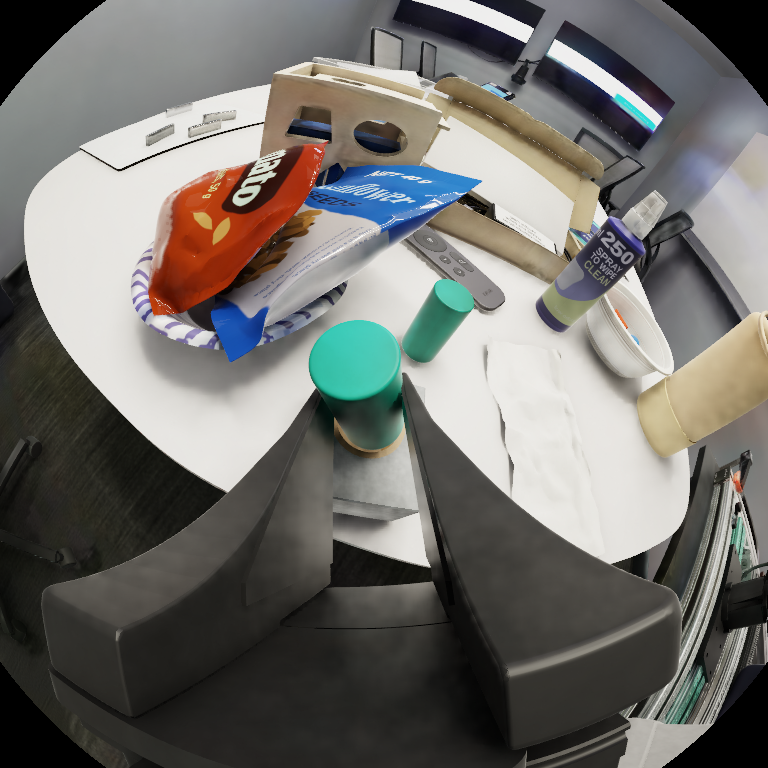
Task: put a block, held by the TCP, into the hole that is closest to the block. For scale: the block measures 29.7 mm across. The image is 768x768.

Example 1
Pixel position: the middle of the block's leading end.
(373, 420)
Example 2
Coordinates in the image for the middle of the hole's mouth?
(369, 421)
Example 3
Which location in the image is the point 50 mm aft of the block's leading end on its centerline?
(357, 371)
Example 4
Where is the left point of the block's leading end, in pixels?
(342, 420)
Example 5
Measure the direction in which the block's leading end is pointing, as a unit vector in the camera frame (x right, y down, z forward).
[0.08, 0.43, 0.90]
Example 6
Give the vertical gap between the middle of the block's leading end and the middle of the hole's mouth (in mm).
8 mm
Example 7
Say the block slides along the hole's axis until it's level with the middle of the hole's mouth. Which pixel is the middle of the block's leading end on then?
(368, 426)
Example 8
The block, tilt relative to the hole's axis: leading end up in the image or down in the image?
Up
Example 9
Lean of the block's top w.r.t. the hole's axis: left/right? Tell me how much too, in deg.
Left, 22°
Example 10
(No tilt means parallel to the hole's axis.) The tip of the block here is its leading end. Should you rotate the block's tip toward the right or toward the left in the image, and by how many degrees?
Toward the left, 22°
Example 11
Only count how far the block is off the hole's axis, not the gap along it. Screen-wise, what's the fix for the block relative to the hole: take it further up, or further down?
Take it further up on the screen.
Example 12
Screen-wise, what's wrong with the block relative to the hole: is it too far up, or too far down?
It's too far down on the screen.
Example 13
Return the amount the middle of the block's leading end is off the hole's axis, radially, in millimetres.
3 mm
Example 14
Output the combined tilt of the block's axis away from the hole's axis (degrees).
23°
